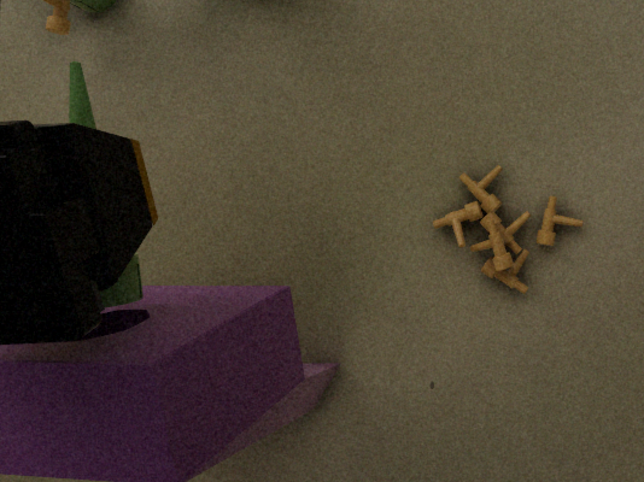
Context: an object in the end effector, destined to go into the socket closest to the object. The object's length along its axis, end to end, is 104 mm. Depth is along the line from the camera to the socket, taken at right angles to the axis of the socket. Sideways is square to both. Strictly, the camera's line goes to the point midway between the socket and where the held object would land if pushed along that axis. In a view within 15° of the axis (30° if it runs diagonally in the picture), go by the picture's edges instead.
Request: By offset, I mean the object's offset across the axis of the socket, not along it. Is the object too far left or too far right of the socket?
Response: right

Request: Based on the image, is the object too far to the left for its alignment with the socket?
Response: No

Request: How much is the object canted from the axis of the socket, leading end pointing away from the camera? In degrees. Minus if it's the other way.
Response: -6.5

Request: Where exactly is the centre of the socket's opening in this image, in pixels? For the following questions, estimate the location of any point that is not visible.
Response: [102, 324]

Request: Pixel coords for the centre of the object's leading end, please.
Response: [103, 303]

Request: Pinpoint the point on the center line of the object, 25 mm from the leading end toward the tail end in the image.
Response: [96, 246]

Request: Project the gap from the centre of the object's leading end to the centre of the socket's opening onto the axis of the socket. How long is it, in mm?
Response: 8.6 mm

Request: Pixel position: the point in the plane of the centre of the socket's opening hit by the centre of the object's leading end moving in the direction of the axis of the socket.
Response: [107, 321]

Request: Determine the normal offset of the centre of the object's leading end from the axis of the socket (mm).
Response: 2.7
